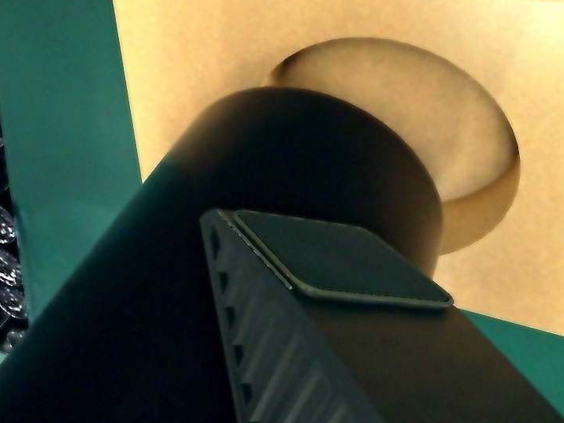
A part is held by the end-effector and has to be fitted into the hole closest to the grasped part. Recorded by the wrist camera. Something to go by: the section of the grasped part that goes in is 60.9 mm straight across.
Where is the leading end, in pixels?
(301, 201)
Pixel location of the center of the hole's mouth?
(372, 156)
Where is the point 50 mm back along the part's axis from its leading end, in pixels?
(211, 376)
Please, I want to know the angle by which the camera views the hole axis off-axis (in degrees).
38.1°
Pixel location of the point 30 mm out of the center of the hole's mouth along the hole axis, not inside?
(336, 239)
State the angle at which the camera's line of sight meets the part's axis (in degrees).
43.8°
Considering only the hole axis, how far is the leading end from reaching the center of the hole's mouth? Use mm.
19 mm
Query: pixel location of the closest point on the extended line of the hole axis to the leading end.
(350, 207)
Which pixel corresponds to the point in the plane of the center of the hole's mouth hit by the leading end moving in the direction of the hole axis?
(327, 153)
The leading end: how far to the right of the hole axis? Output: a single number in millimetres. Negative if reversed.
-10
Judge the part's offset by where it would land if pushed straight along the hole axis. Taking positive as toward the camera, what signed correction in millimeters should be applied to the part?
+5 mm
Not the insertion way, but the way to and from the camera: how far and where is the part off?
5 mm too far from the camera
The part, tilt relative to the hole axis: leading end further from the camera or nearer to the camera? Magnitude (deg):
Nearer, 0.3°
